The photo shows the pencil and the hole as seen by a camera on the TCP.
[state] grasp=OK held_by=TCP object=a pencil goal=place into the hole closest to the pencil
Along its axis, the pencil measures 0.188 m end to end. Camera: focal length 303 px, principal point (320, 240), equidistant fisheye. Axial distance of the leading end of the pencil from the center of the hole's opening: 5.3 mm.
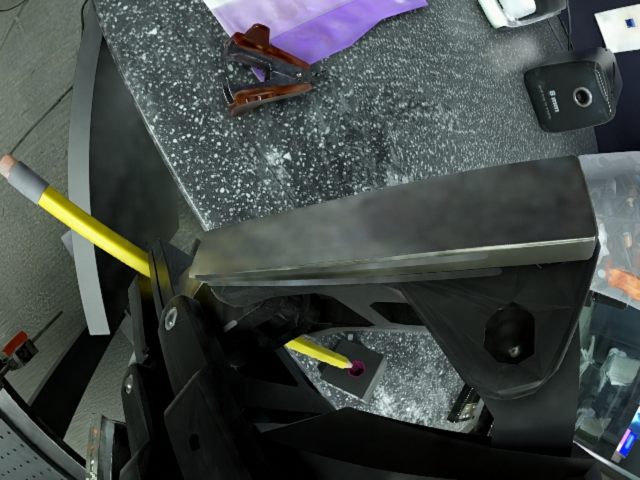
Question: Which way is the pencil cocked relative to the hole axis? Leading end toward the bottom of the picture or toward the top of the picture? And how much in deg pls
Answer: Down, 3°

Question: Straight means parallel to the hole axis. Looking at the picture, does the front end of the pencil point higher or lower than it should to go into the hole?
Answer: lower
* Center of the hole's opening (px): (356, 369)
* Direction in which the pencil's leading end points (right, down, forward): [0.62, 0.52, 0.59]
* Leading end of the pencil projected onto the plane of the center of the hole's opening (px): (355, 368)
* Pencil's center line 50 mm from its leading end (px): (296, 343)
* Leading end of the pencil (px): (354, 367)
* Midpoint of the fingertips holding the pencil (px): (167, 274)

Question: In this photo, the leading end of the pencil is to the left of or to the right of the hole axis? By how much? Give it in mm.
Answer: Left, 0.4 mm
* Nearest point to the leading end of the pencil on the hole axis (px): (355, 367)

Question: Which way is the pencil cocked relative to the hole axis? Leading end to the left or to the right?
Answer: Right

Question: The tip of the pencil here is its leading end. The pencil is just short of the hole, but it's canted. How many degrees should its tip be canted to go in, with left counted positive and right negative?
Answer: +23°
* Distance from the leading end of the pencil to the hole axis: 0.5 mm
